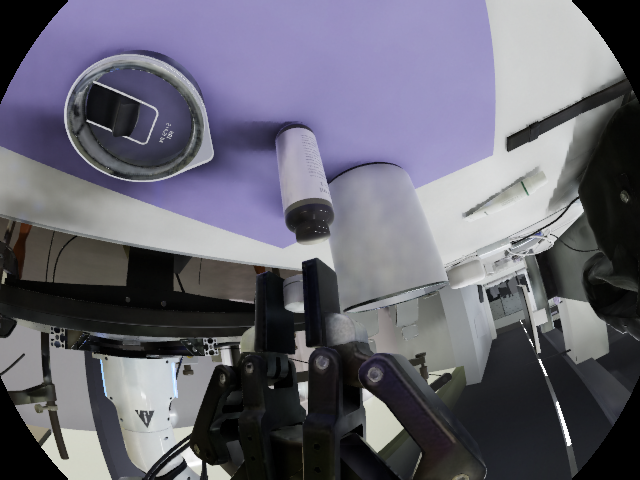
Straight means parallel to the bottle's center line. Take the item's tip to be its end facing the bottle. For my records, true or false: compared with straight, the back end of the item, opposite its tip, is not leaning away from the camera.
True

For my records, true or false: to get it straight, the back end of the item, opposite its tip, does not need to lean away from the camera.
False

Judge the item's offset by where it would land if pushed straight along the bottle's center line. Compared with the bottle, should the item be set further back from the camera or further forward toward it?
Further forward

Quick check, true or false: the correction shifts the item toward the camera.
True

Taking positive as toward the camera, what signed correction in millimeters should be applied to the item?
+17 mm

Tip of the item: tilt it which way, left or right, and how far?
5° to the left

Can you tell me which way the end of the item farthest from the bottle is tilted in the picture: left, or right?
Left

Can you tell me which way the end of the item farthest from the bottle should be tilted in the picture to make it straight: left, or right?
Right

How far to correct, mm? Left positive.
-8 mm

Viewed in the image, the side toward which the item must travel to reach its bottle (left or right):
Right

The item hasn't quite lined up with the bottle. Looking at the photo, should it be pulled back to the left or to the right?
It should be pulled back to the right.
